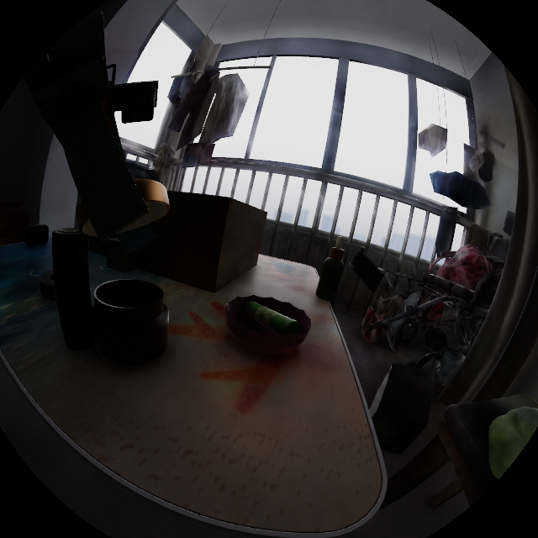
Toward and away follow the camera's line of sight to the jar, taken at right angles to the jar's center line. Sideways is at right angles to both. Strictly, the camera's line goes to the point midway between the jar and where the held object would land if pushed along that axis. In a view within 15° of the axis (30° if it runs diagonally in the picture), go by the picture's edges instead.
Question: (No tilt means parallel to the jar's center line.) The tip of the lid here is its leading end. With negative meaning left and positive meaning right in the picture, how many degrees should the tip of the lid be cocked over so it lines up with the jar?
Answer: -17.4°
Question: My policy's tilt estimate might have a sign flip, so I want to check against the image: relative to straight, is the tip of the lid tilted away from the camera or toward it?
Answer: The tip is tilted toward the camera.
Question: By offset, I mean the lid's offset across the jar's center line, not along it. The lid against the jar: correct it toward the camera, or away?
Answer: away
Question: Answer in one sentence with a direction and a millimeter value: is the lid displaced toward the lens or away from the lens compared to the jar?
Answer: It is displaced 5 mm toward the lens.
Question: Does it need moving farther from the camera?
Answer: Yes.
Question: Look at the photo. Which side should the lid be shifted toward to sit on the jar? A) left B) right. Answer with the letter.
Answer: B
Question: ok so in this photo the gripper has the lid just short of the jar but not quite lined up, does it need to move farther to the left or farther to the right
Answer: farther to the right
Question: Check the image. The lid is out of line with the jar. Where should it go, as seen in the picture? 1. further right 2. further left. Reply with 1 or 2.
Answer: 1
